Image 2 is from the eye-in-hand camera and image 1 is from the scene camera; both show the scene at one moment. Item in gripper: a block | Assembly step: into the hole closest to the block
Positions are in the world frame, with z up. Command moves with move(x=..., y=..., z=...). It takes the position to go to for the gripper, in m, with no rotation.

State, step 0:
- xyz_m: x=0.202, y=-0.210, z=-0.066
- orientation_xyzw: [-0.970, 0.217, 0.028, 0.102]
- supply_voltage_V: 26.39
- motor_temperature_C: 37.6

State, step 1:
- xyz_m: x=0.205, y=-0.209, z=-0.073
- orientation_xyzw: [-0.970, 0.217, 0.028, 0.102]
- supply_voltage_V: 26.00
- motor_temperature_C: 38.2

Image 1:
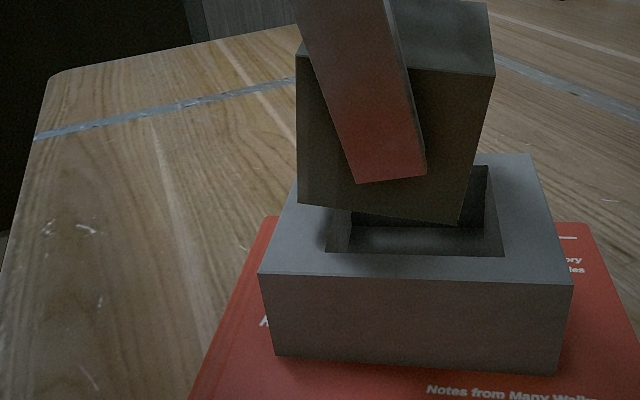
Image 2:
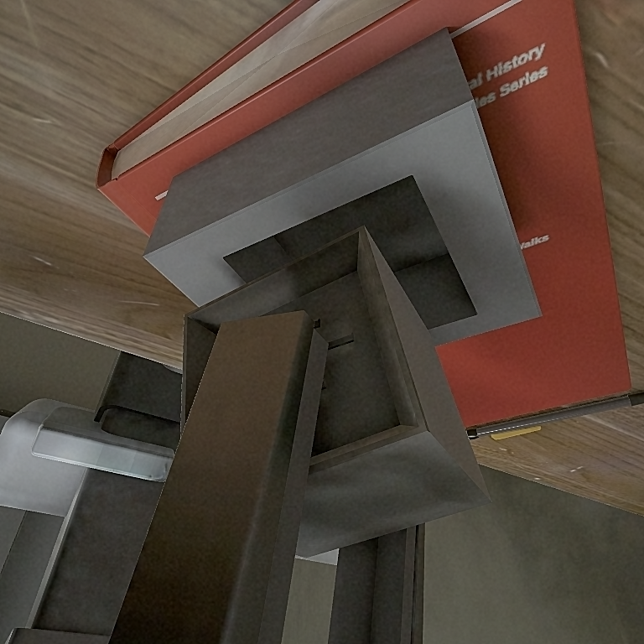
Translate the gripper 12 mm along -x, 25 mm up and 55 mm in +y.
move(x=0.193, y=-0.154, z=-0.048)

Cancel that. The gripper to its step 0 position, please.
move(x=0.202, y=-0.210, z=-0.066)

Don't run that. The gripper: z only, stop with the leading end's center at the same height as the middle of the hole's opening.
move(x=0.205, y=-0.209, z=-0.087)
